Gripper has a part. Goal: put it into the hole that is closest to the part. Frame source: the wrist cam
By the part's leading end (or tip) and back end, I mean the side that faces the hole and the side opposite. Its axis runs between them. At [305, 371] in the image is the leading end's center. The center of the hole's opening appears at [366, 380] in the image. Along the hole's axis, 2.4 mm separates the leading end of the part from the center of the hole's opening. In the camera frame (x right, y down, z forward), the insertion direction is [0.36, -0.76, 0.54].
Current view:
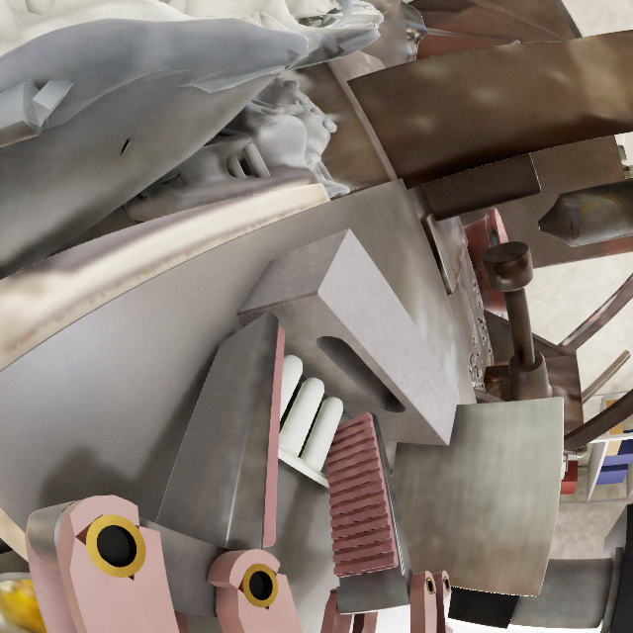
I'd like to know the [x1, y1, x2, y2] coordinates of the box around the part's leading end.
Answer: [255, 326, 347, 405]

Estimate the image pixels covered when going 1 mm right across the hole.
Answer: 2.9

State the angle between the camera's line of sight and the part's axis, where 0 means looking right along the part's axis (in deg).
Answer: 62

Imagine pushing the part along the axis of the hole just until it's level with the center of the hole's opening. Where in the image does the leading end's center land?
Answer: [307, 365]

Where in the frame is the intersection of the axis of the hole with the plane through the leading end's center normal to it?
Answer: [364, 386]

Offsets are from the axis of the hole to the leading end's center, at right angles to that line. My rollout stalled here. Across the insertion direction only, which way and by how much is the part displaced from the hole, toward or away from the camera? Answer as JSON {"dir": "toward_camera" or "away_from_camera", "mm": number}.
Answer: {"dir": "away_from_camera", "mm": 6.0}

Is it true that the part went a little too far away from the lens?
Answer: Yes

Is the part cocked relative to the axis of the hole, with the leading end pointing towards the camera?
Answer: No
